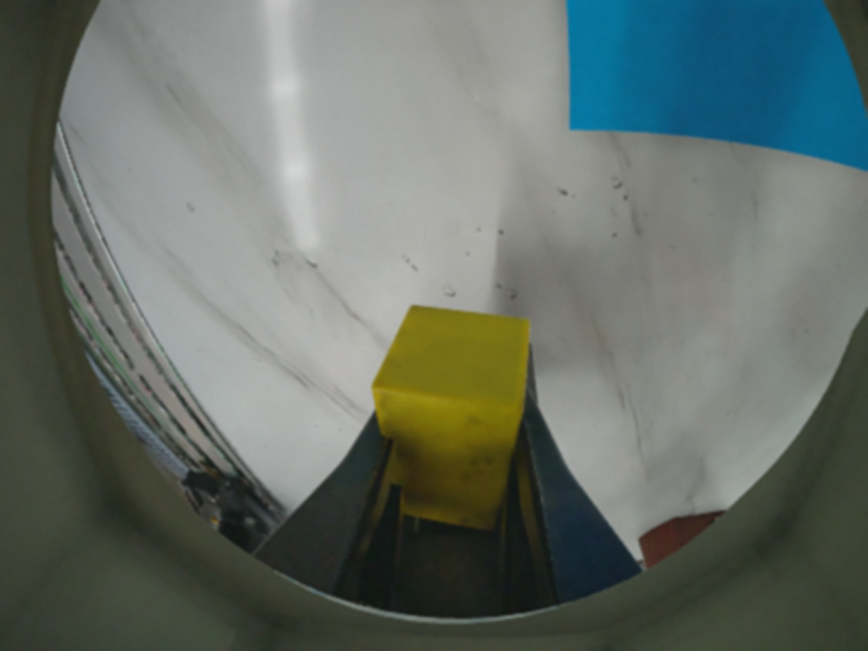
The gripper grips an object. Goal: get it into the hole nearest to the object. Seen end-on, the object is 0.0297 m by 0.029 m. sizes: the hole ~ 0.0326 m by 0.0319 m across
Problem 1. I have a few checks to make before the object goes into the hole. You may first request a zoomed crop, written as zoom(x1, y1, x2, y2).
zoom(280, 300, 580, 600)
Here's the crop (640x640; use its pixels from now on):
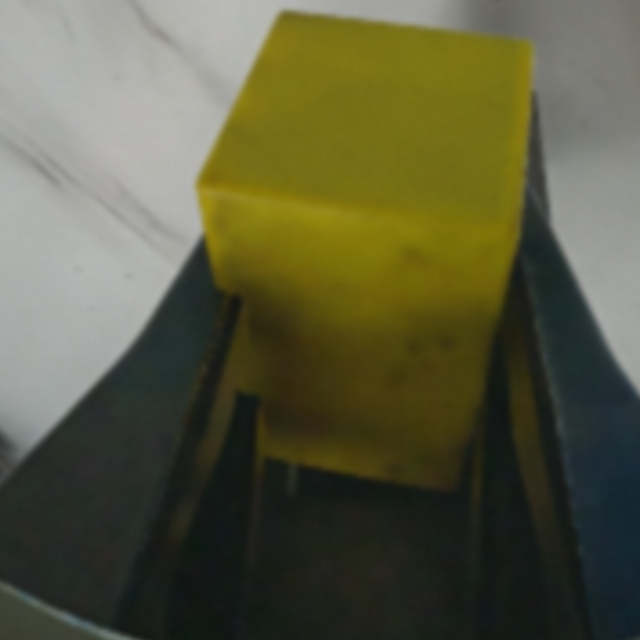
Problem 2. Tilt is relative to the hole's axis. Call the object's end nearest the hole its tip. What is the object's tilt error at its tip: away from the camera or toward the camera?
The tip is off by 7° toward the camera.
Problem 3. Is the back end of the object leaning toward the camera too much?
No
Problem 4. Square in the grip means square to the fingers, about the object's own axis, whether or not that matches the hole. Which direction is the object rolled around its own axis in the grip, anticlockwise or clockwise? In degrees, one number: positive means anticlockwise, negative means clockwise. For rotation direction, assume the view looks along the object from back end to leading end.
-9
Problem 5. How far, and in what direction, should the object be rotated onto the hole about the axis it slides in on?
9 degrees counterclockwise
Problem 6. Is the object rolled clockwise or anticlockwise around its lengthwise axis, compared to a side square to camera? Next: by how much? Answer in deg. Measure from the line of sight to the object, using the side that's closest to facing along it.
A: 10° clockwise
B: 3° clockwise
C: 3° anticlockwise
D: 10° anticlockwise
A
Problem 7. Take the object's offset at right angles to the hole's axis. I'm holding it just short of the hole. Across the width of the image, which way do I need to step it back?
To the right.
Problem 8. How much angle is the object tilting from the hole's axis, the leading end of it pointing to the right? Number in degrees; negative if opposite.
1
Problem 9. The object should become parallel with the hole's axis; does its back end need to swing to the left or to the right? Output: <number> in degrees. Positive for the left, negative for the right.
-1
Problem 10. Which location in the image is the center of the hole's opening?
(399, 407)
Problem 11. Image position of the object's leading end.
(371, 391)
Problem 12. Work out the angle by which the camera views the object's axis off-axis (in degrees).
29°
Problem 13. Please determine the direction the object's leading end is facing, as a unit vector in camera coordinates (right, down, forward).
[0.02, 0.79, 0.61]
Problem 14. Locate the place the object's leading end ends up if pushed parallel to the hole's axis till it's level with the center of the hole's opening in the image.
(370, 407)
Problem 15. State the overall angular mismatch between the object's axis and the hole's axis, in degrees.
7°
